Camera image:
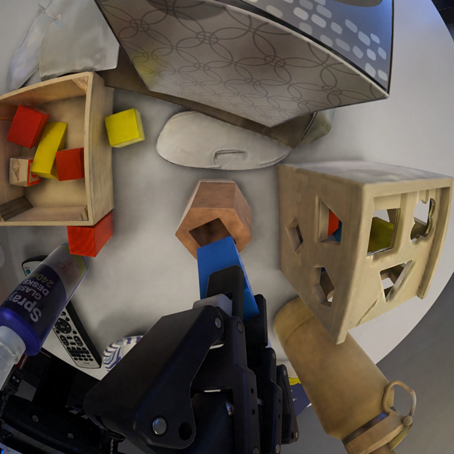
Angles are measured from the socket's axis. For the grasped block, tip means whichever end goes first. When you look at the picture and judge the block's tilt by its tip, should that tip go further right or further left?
The tip should go further right.
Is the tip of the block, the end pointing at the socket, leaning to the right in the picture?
No
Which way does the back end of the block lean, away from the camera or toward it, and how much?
Toward the camera, 9 degrees.
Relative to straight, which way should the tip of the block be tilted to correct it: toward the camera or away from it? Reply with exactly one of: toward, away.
toward
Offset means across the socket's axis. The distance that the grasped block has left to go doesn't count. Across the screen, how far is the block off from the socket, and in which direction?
8.6 mm to the right
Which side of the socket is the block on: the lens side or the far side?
the far side
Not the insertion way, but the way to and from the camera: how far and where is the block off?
4.5 mm too far from the camera
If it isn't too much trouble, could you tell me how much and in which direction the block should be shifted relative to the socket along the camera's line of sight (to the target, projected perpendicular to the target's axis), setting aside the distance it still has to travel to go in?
4.5 mm toward the camera
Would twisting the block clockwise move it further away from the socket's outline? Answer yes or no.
Yes
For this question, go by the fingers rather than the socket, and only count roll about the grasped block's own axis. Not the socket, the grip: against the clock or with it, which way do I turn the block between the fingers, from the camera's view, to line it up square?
against
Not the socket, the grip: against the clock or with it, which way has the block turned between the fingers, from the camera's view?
with
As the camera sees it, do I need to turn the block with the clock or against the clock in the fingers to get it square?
against
